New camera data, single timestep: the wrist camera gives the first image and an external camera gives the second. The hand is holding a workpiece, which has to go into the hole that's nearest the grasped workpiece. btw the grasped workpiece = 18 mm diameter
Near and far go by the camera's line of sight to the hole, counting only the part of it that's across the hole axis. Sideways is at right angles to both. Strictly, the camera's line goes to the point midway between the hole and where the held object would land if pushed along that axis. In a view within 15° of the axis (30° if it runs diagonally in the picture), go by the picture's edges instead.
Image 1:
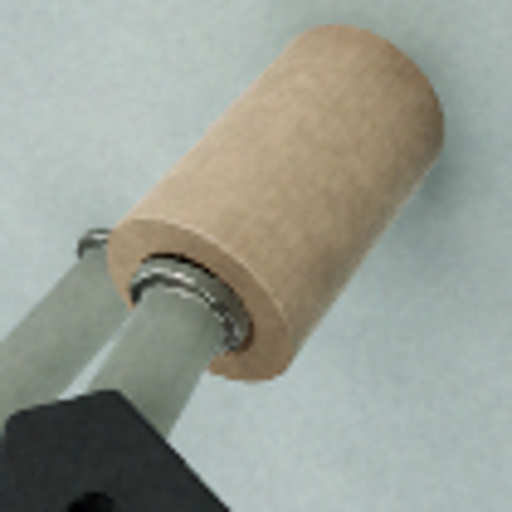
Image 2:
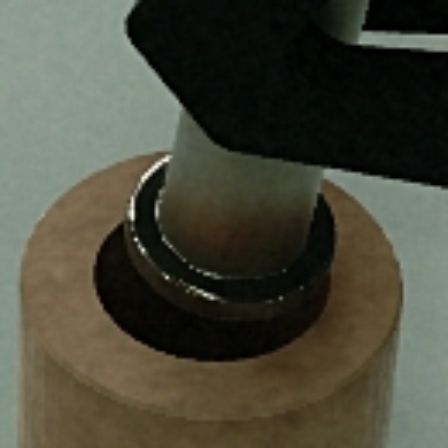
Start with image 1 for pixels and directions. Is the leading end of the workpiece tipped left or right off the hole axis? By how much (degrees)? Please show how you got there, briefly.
Leading end at [192, 300]
10 mm back along its center line: [161, 355]
If it were straight, that would be at [152, 348]
The difference has a component of 10.6 px right
At about 7.27 px/mm, that's 10.6 / 7.27 = 1.5 mm
Its tail end leans asin(1.5 / 10) = 9° that way, so its leading end points left
=> Left, 9°
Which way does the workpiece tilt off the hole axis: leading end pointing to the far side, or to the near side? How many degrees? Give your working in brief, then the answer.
If it were straight, the workpiece would be seen about 60° from end-on
It's seen about 60° from end-on
Its tail end leans 60 - 60 = 0°
=> 0°
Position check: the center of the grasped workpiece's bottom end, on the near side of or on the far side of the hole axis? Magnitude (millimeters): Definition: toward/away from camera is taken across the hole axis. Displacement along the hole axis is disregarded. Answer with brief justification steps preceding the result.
Image 1: leading end at [192, 300], hole at [195, 305]
Image 2: leading end at [228, 243], hole at [212, 276]
Let g be the gap along the axis, d the offset away from image 1's camera, and s the offset to the right in image 1
s ≈ -0.8 mm
In image 1 it looks -0.2 mm out along the axis: 0.86 g + 0.5 d = -0.2
In image 2 it looks 3.0 mm out along the axis: 0.71 g - 0.56 d - 0.43 s = 3.0
Solving: g = 1.5 mm, d = -2.9 mm
=> Near side, 2.9 mm
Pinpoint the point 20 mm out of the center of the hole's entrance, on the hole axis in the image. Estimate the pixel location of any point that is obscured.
[114, 403]
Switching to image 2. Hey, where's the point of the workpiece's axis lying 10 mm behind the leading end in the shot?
[246, 167]
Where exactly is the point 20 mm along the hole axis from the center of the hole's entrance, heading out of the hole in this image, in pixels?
[222, 105]
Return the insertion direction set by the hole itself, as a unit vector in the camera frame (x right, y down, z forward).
[-0.11, 0.70, 0.70]
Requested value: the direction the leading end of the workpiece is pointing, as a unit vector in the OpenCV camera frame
[-0.23, 0.62, 0.75]
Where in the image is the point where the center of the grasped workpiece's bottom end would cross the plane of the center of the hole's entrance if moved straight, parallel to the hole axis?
[227, 255]
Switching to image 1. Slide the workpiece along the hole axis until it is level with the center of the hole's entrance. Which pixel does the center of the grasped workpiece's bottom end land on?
[198, 294]
